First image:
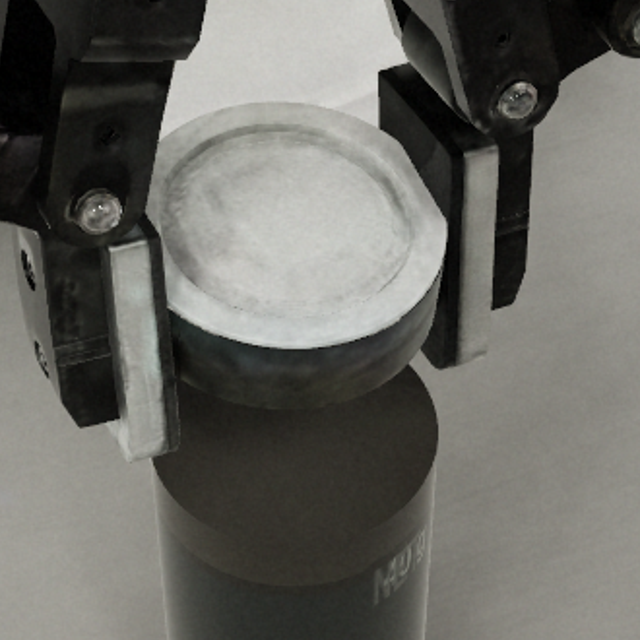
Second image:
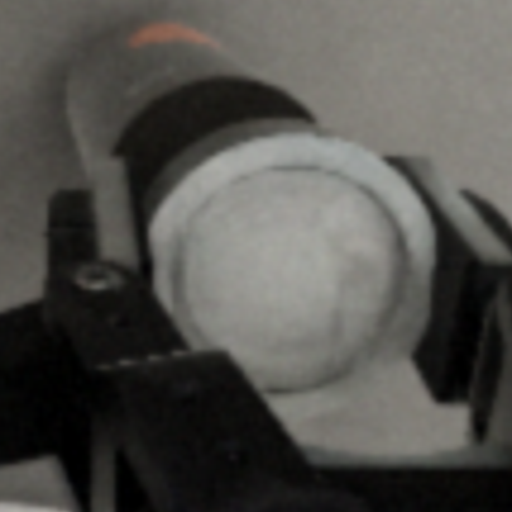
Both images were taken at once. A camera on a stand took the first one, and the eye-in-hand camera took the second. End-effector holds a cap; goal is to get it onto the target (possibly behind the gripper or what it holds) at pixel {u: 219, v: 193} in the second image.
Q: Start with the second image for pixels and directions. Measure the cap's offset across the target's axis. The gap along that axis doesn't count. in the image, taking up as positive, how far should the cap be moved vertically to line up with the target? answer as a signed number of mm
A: +1.0 mm

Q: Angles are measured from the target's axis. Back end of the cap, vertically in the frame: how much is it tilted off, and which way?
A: 3°, up

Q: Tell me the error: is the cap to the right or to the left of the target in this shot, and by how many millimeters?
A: To the right, 1.3 millimeters

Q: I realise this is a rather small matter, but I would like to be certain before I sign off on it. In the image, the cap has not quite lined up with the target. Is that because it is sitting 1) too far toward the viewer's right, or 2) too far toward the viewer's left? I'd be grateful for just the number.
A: 1

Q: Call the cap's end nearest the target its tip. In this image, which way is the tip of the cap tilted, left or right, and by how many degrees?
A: Right, 3 degrees

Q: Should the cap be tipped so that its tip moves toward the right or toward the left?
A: Its tip should move toward the left.

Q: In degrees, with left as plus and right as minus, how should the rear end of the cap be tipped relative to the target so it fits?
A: -3°
